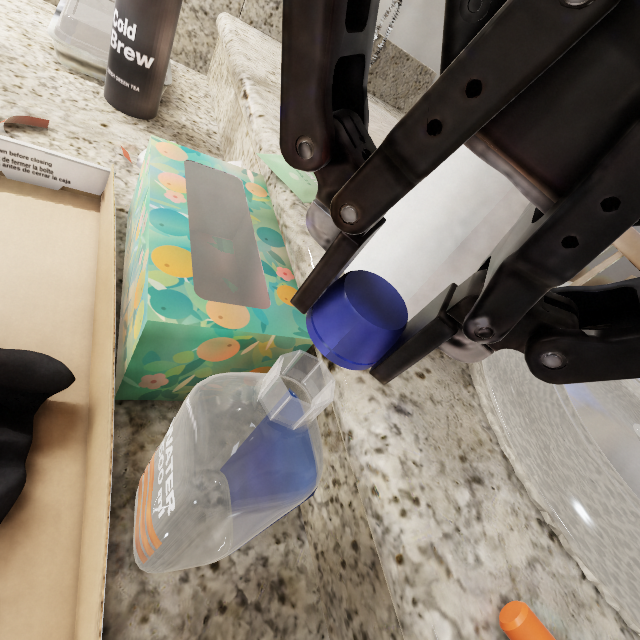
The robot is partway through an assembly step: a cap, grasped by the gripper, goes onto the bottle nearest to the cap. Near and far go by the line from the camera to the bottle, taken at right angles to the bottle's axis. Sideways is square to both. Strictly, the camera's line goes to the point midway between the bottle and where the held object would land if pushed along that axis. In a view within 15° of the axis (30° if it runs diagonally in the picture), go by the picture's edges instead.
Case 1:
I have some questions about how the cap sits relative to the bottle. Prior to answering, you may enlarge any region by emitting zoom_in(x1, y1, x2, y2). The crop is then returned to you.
zoom_in(210, 230, 400, 420)
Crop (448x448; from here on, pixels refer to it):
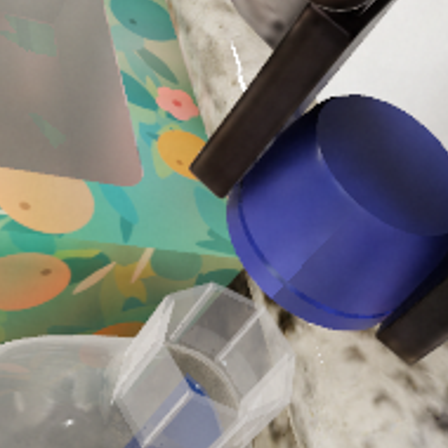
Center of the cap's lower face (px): [314, 245]
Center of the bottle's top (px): [228, 348]
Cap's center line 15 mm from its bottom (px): [367, 189]
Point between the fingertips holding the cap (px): [325, 230]
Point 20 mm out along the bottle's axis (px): [291, 276]
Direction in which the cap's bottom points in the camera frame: [-0.47, 0.57, 0.68]
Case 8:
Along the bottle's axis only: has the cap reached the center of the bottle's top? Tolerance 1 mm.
No
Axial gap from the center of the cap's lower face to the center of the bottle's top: 19.4 mm
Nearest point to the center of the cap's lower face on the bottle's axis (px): [289, 279]
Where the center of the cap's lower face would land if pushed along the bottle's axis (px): [255, 313]
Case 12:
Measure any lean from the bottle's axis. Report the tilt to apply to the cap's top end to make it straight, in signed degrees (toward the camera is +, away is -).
-4°
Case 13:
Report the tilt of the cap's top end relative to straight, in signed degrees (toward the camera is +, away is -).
+4°
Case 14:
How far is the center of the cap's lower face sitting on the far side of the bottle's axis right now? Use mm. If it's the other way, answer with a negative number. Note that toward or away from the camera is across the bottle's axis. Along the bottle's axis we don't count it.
10.1
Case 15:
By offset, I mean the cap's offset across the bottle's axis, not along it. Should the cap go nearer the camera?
Yes
